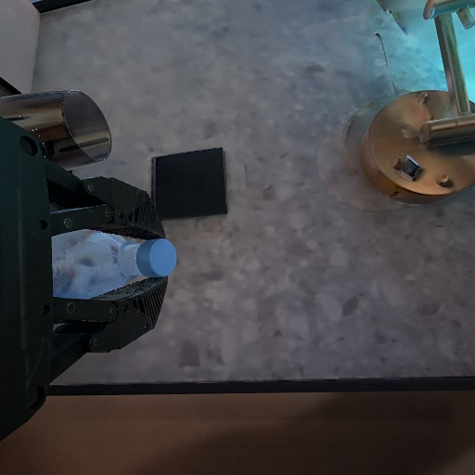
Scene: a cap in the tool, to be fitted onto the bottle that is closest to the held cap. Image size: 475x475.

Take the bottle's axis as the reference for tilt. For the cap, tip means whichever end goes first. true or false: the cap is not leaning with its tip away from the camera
false
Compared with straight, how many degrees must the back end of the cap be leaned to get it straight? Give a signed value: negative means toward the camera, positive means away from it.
+18°
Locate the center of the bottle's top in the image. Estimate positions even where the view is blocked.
(142,258)
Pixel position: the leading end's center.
(151,258)
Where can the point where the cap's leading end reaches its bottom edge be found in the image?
(152,277)
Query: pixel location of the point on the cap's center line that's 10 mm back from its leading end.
(160,257)
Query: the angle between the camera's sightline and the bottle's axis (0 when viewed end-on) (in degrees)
60
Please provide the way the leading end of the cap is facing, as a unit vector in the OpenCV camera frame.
[-0.89, 0.10, 0.44]
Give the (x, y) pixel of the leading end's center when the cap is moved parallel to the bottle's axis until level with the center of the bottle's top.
(143,259)
